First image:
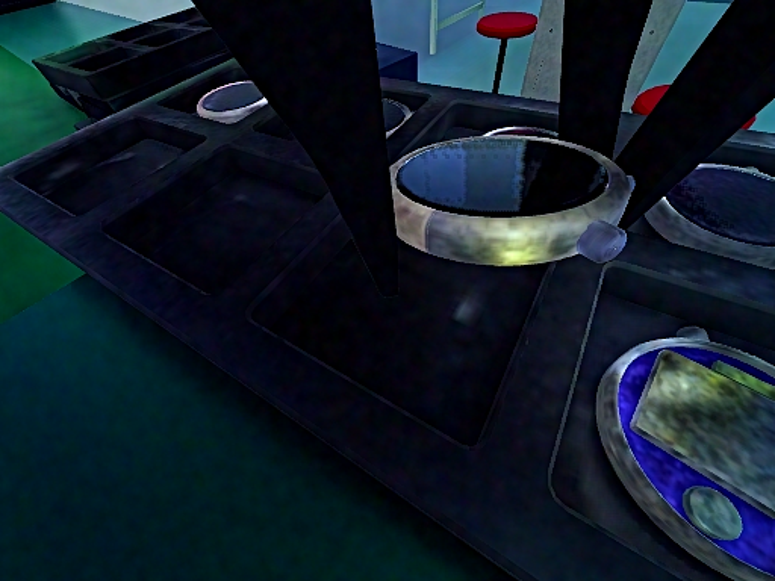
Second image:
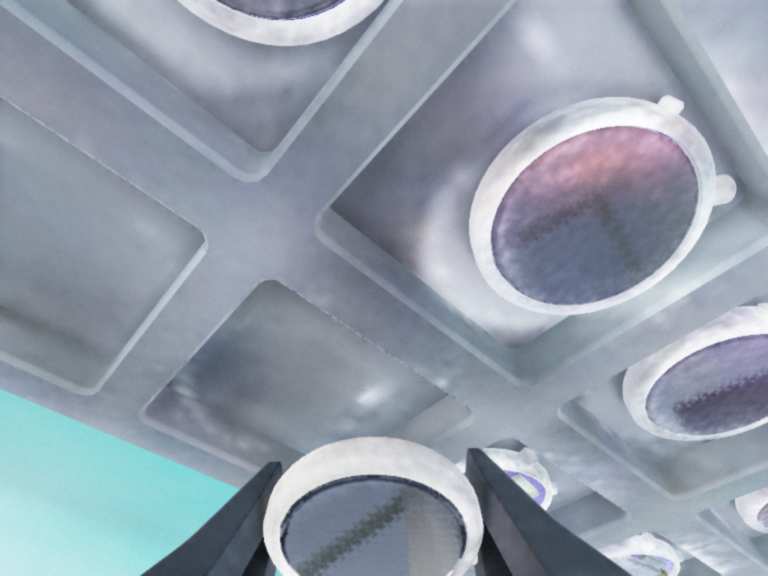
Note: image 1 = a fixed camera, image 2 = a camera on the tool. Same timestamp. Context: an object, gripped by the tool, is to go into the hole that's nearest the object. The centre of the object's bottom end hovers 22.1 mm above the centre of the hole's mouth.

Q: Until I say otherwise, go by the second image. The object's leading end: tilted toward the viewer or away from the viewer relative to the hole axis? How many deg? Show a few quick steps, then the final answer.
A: Leading end at [373, 510]
10 mm back along its center line: [373, 554]
If it were straight, that would be at [372, 559]
The difference has a component of 4.7 px toward the viewer
At about 2.25 px/mm, that's 4.7 / 2.25 = 2.1 mm
Its tail end leans asin(2.1 / 10) = 12° that way, so its leading end points away from the viewer
=> 12° away
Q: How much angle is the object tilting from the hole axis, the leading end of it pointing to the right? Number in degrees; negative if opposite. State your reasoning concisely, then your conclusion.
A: Leading end at [373, 510]
10 mm back along its center line: [373, 554]
If it were straight, that would be at [372, 559]
The difference has a component of 0.4 px to the left
At about 4.97 px/mm, that's 0.4 / 4.97 = 0.1 mm
Its tail end leans asin(0.1 / 10) = 1° that way, so its leading end points to the right
=> 1
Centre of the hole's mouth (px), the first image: [406, 278]
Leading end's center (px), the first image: [488, 207]
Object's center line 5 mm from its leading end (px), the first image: [491, 184]
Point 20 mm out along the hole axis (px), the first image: [403, 221]
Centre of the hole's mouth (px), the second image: [307, 417]
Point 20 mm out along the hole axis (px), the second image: [293, 492]
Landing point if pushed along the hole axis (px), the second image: [376, 425]
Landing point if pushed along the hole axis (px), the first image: [473, 274]
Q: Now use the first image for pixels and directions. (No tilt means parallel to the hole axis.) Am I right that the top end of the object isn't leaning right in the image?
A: Yes
